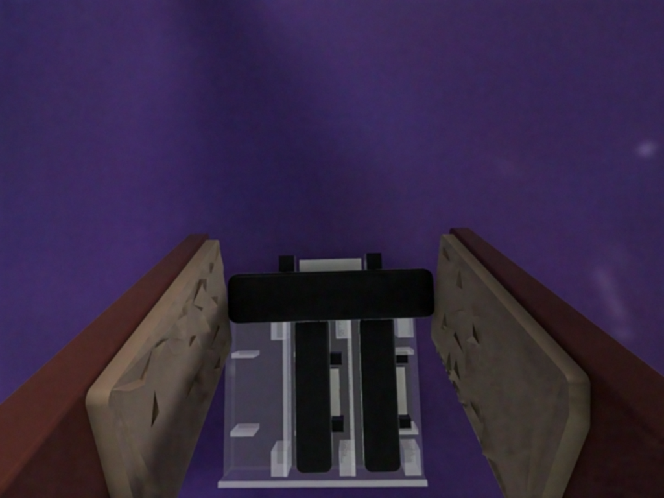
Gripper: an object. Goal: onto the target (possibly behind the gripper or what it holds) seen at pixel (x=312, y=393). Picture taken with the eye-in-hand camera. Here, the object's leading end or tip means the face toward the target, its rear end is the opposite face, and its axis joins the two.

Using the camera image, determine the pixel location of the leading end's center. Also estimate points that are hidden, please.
(330, 287)
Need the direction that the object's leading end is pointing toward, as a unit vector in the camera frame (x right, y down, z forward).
[-0.01, 0.11, 0.99]
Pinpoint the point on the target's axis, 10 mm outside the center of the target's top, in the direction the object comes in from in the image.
(308, 403)
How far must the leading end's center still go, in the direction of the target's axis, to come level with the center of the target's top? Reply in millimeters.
Unclear when looking along the axis: roughly 20 to 32 mm. A look from the side would help.
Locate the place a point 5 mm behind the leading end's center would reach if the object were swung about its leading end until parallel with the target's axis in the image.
(329, 286)
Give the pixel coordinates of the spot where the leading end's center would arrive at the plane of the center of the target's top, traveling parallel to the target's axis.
(335, 292)
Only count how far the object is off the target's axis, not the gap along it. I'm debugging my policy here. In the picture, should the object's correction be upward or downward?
Downward
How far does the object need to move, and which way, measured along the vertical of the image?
26.6 mm toward the bottom
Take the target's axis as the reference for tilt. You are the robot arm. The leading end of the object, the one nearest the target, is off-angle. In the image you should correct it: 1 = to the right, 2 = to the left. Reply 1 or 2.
1
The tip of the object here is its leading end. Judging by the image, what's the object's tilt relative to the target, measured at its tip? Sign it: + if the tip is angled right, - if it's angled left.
-3.3°
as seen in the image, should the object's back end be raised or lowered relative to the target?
it should be raised.
